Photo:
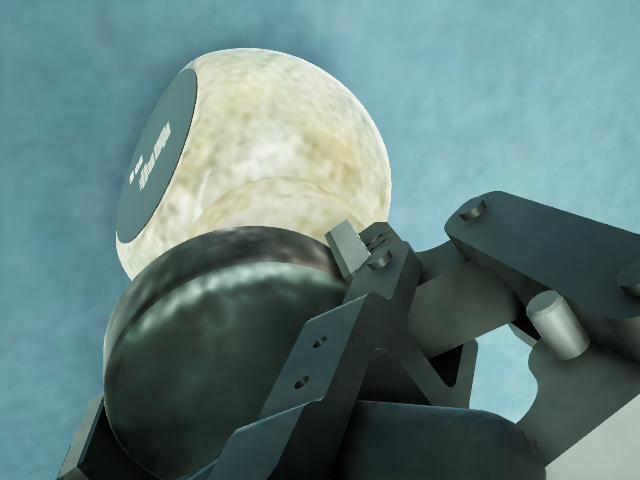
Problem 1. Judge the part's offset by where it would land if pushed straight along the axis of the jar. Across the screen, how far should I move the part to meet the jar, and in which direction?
14.7 mm to the right

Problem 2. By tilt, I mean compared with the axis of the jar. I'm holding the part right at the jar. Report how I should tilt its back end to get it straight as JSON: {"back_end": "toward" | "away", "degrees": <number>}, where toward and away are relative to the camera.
{"back_end": "away", "degrees": 4}
